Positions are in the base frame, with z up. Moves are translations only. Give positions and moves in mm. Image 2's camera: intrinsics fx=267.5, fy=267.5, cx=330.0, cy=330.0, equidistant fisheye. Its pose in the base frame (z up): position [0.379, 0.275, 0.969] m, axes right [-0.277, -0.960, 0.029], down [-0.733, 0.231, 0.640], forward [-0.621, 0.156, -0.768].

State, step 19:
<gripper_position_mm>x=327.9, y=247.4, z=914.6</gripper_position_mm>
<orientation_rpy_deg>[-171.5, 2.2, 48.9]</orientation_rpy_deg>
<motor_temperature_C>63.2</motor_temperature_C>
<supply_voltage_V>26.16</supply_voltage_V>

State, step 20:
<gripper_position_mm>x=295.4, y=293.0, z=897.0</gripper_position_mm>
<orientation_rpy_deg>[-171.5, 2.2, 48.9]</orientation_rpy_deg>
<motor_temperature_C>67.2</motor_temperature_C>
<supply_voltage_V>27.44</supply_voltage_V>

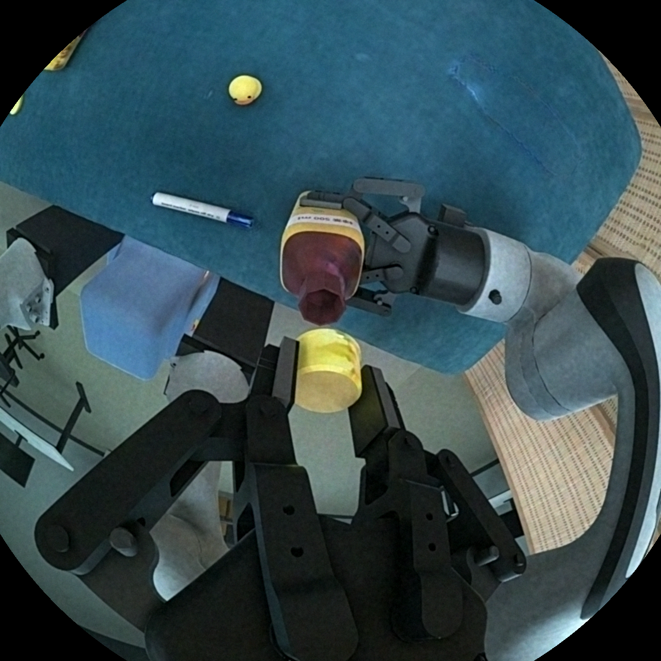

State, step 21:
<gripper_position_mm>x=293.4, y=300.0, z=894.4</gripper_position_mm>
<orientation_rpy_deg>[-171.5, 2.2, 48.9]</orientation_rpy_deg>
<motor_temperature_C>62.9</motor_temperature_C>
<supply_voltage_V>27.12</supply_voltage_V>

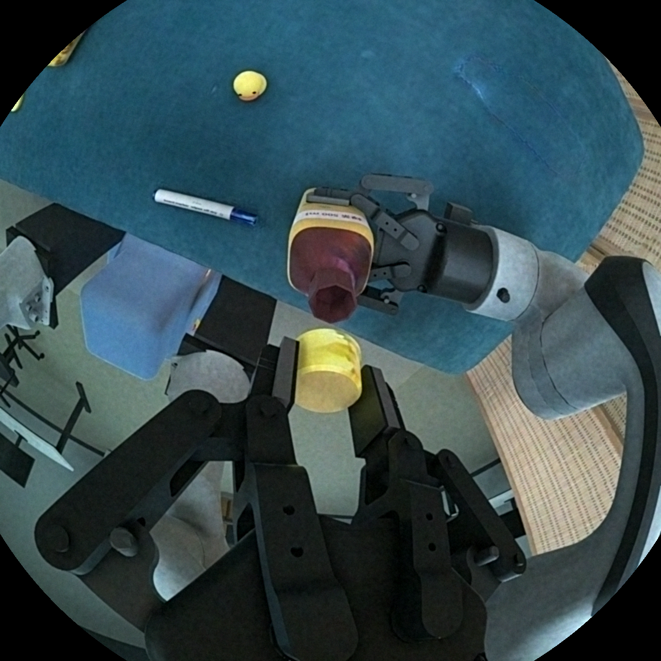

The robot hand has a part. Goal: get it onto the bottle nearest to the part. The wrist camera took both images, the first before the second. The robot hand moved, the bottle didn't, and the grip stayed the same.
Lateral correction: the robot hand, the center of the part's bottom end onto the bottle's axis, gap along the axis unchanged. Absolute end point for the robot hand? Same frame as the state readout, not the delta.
x=296.8, y=293.9, z=894.4

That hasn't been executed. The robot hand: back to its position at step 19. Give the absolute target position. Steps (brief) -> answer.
Now at x=293.4, y=300.0, z=894.4
Move by x=34.5, y=-52.6, z=20.2
x: 293.4 + 34.5 = 327.9
y: 300.0 - 52.6 = 247.4
z: 894.4 + 20.2 = 914.6
=> x=327.9, y=247.4, z=914.6
